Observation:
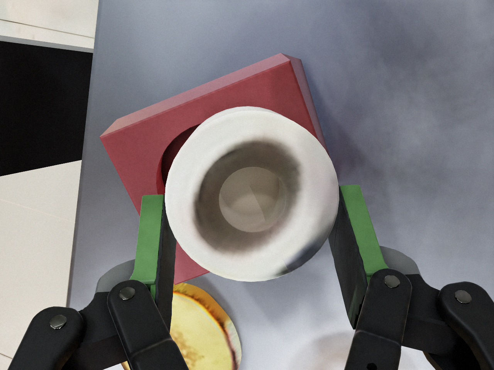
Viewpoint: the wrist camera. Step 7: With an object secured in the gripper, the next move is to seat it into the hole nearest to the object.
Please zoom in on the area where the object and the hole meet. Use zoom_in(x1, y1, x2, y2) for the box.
zoom_in(100, 10, 400, 310)
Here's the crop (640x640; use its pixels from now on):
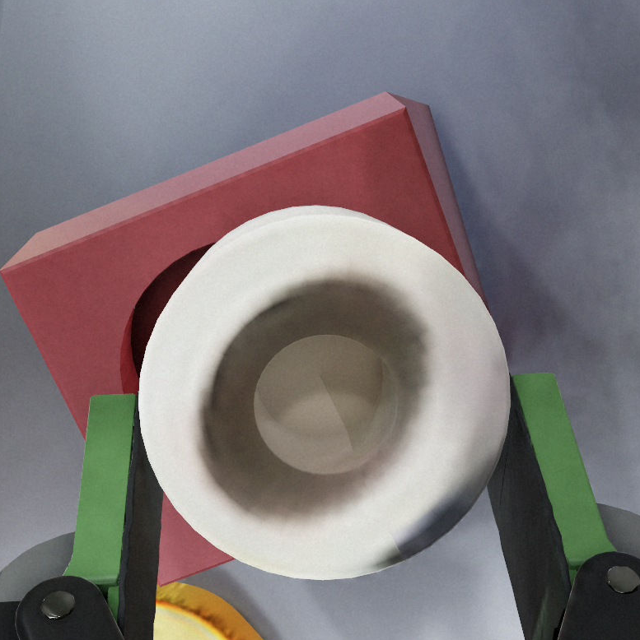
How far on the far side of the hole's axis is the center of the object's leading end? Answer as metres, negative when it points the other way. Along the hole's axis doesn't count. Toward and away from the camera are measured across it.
-0.0126
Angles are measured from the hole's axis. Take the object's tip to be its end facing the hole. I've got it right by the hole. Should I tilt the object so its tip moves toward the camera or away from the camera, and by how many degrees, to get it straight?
Tip toward the camera, 8°
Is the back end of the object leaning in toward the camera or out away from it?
toward
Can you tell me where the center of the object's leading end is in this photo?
(314, 352)
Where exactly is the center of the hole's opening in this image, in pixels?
(256, 369)
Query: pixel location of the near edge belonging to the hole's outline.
(248, 236)
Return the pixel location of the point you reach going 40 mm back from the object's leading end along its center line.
(323, 396)
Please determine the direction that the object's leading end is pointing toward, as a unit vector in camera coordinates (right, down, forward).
[-0.04, -0.19, 0.98]
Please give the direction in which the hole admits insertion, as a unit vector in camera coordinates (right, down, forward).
[-0.04, -0.33, 0.94]
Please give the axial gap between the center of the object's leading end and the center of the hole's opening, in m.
0.0279 m
